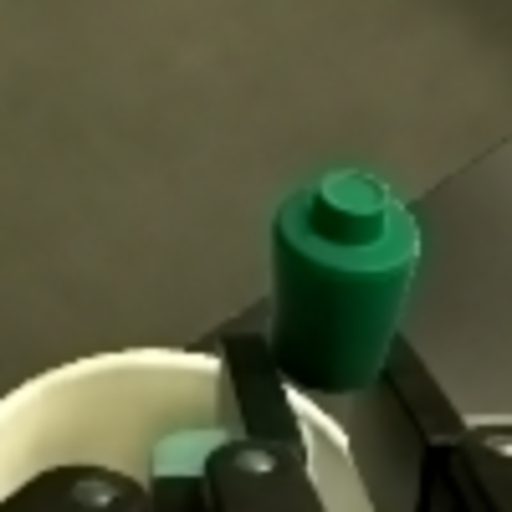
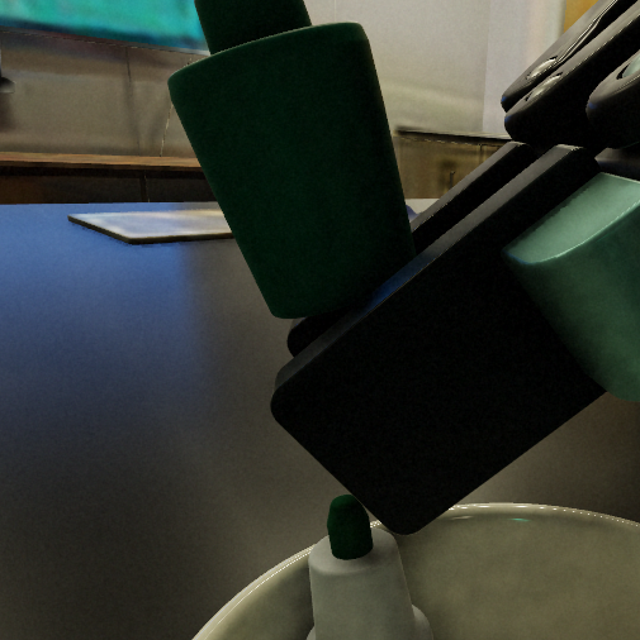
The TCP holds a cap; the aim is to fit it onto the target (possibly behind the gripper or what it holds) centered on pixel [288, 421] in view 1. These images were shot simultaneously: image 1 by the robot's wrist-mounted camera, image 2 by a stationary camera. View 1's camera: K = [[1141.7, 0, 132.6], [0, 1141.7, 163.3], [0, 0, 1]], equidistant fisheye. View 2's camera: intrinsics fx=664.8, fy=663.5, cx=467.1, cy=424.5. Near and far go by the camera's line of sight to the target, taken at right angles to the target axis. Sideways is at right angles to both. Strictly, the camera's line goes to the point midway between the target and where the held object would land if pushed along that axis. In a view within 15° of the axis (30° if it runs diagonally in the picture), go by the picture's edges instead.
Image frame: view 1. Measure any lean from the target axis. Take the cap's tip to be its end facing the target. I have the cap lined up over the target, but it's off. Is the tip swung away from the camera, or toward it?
Toward the camera.

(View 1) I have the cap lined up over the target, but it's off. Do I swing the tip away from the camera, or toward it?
Away from the camera.

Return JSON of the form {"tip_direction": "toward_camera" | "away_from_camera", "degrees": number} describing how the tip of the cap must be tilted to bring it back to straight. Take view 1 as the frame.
{"tip_direction": "away_from_camera", "degrees": 18}

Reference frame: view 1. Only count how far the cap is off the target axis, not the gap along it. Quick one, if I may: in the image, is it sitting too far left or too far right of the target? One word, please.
right

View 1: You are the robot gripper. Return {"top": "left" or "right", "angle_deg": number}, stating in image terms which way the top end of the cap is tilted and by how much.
{"top": "left", "angle_deg": 8}

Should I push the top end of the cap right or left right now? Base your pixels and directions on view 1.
Right

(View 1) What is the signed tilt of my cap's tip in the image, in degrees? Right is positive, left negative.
8°
